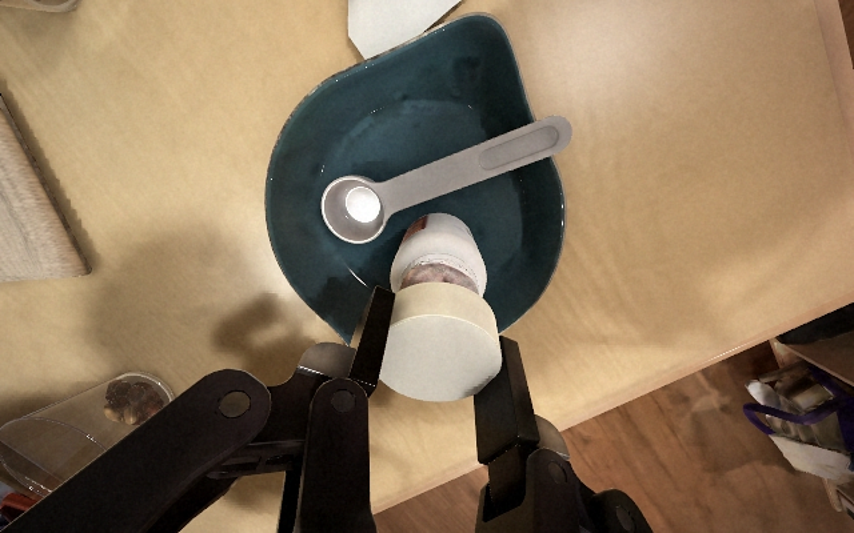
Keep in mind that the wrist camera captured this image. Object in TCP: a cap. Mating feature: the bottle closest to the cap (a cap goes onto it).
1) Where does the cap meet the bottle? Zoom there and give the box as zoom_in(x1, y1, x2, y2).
zoom_in(360, 230, 570, 440)
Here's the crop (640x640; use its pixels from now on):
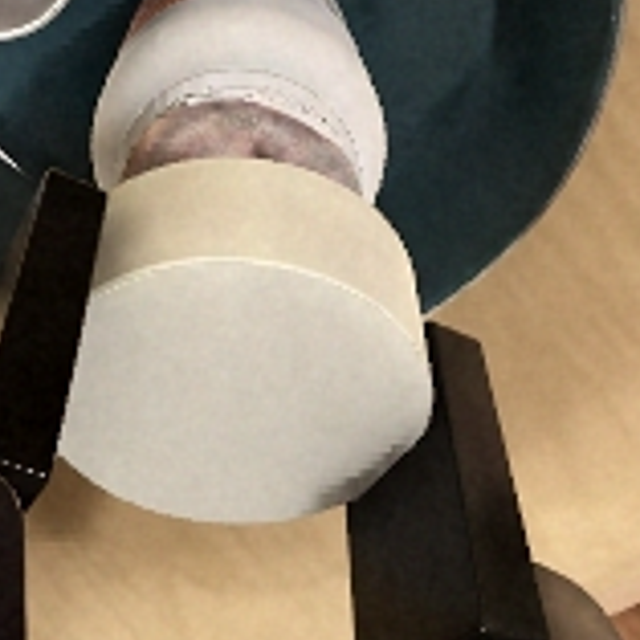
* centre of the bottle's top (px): x=234, y=221
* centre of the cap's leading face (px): x=233, y=298
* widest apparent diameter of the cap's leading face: 358 px
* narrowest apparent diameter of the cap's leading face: 257 px
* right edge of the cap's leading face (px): x=413, y=303
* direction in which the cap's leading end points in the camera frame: [0.05, -0.56, 0.83]
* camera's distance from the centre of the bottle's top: 13.7 cm
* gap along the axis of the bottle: 22 mm
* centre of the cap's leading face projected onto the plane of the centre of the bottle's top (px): x=234, y=219
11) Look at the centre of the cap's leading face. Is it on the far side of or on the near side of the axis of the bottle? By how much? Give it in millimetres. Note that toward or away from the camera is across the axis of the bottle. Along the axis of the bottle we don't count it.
0 mm
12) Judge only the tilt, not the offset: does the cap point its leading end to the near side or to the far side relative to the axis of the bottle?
near side
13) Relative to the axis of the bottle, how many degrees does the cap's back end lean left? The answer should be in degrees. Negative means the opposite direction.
+1
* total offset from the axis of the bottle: 0 mm
